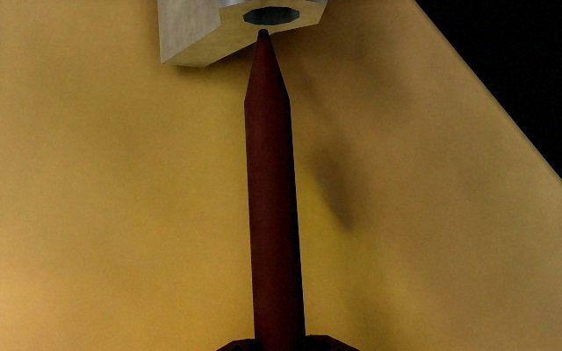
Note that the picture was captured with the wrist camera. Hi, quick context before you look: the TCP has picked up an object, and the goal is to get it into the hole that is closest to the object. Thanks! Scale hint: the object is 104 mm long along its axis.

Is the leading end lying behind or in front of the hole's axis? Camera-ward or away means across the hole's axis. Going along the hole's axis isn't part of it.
Behind
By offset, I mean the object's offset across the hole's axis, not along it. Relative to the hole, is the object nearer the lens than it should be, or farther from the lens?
Farther
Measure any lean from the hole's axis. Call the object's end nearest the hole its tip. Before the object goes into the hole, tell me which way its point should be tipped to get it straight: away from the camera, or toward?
Toward
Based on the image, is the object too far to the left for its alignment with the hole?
Yes
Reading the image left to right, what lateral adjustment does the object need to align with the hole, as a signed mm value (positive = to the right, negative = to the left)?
+2.0 mm
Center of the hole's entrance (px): (271, 16)
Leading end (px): (263, 31)
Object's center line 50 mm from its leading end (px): (276, 262)
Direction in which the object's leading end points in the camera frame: [-0.06, -0.97, 0.25]
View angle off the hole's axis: 72 degrees
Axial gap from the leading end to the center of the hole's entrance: 1.7 mm
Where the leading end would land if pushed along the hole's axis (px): (262, 23)
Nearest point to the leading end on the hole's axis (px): (272, 24)
